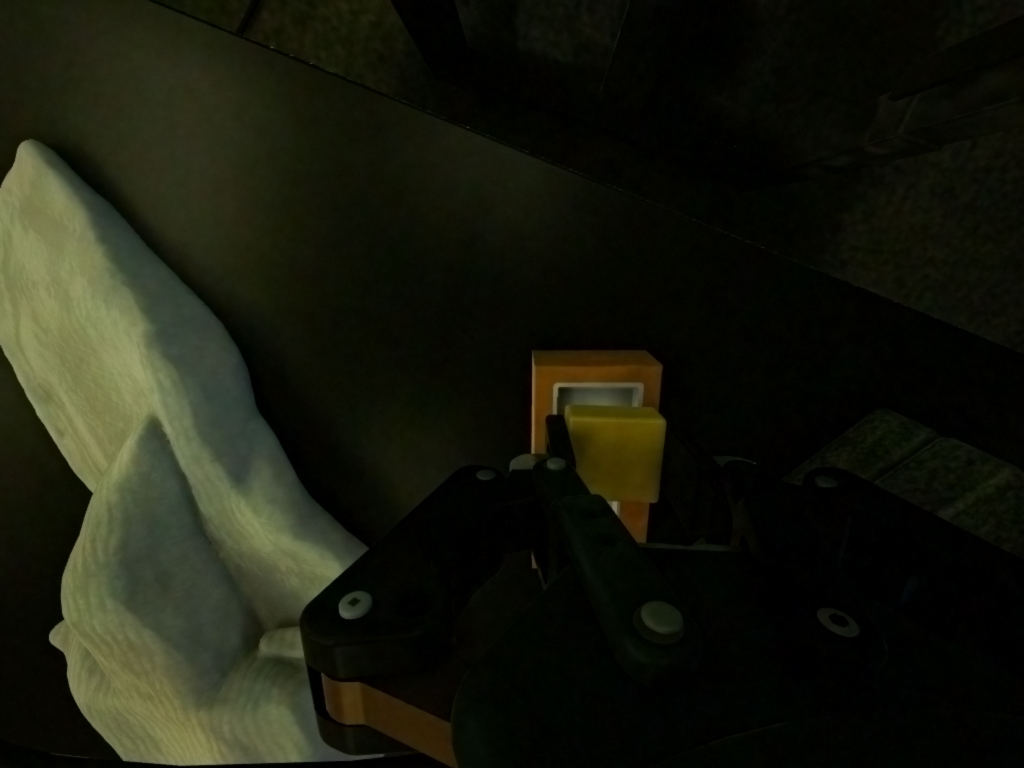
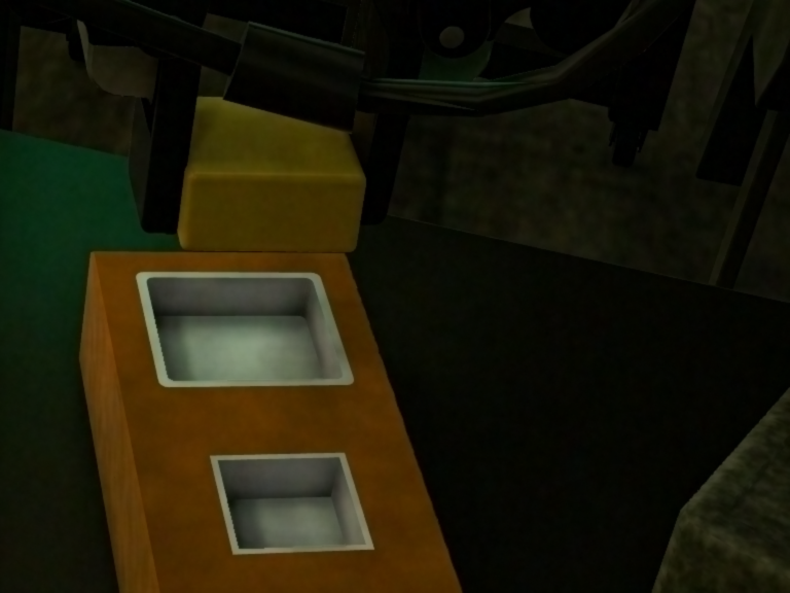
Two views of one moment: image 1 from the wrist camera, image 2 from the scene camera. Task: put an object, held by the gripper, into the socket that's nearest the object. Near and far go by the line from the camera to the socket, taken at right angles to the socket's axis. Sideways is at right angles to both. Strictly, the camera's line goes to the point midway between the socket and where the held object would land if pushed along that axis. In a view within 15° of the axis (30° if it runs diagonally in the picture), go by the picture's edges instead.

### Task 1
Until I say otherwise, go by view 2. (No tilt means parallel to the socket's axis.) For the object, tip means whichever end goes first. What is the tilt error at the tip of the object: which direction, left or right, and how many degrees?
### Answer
Right, 2.0°

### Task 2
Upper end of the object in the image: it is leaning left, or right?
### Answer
left

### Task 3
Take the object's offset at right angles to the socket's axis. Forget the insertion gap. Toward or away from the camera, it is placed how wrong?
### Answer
Too far away from the camera

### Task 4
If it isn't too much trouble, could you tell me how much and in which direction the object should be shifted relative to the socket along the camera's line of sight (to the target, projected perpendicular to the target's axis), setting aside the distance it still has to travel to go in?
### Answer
1.5 mm toward the camera

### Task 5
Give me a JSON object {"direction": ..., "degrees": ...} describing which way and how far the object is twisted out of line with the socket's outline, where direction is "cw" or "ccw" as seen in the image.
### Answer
{"direction": "cw", "degrees": 1.8}

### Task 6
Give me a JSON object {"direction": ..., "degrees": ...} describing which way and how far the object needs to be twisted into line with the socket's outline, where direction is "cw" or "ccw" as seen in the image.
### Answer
{"direction": "ccw", "degrees": 1.8}

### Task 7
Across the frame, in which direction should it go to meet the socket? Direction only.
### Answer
right

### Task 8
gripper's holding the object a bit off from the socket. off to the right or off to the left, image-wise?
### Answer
to the left

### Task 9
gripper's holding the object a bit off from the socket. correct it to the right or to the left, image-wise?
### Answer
to the right

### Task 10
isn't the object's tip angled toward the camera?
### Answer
yes

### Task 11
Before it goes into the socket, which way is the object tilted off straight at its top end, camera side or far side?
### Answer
Far side
